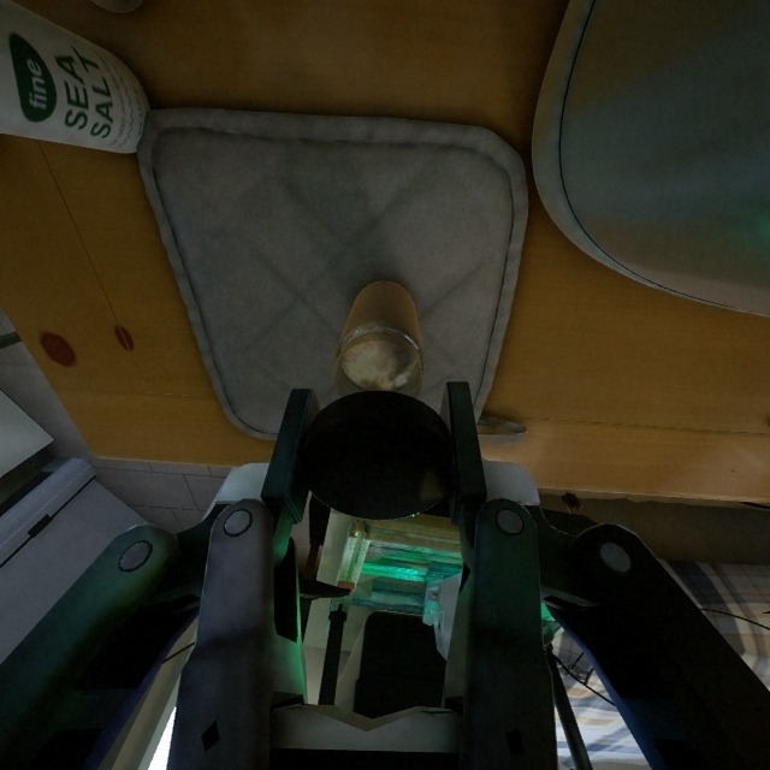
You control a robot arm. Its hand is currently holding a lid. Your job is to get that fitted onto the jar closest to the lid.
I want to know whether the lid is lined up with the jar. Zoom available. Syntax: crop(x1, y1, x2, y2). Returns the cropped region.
crop(230, 290, 490, 550)
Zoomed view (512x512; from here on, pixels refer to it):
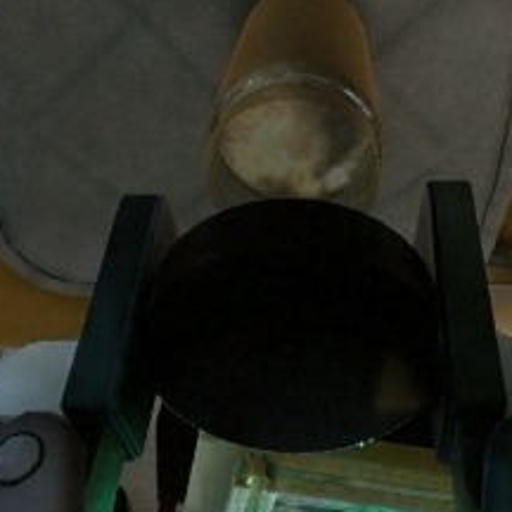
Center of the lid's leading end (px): (294, 310)
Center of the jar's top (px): (292, 180)
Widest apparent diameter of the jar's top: 176 px
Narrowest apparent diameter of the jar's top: 150 px
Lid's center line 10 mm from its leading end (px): (291, 362)
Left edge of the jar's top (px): (204, 173)
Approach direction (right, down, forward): [0.03, -0.52, 0.85]
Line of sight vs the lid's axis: 46°
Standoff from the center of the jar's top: 35.2 mm
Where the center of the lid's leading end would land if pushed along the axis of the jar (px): (303, 190)
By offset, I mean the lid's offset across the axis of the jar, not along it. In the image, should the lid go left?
Yes
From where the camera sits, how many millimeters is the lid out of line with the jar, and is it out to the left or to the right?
2.3 mm, to the right
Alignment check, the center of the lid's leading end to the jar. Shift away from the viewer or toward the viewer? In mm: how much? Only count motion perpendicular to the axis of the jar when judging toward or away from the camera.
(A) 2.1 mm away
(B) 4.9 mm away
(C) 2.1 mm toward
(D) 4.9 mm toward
C
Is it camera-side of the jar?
No.
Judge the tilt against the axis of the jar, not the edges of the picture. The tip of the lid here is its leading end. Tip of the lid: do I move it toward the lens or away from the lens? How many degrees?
Away from the lens, 3°
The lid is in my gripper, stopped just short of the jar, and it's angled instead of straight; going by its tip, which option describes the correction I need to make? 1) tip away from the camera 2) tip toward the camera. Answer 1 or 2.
1
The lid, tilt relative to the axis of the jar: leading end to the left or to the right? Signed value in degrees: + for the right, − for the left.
-1
